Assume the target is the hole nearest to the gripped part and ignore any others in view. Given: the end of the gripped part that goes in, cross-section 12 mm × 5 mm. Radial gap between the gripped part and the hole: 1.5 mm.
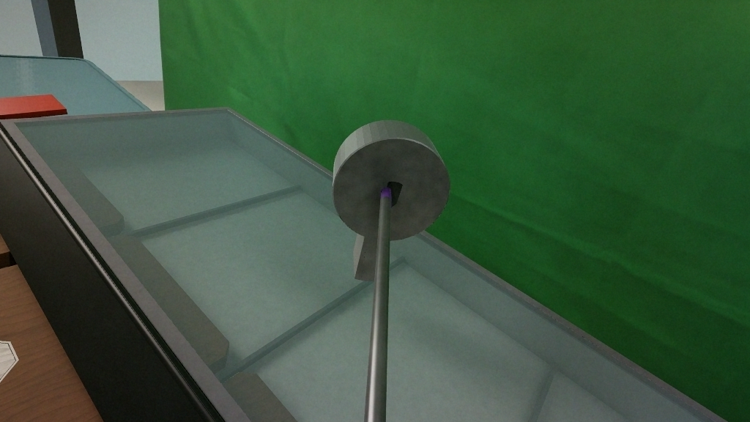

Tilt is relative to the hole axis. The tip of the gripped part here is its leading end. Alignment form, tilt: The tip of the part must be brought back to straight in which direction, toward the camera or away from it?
The tip must be brought back 2.6° toward the camera.
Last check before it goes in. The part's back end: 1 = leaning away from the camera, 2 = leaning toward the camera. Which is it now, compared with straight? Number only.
2
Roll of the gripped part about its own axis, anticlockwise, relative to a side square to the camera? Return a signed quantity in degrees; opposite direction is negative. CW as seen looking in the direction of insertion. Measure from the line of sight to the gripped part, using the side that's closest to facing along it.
6.8
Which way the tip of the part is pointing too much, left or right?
It points too much to the right.
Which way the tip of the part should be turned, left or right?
It should be turned to the left.
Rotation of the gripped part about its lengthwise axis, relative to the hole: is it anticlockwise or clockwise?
Anticlockwise
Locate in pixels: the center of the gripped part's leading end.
(386, 196)
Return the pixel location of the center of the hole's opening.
(392, 194)
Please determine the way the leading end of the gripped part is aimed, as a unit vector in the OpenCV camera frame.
[0.05, -0.52, 0.85]
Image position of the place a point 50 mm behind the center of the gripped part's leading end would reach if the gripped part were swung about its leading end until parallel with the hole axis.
(400, 258)
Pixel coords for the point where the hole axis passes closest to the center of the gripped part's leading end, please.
(392, 196)
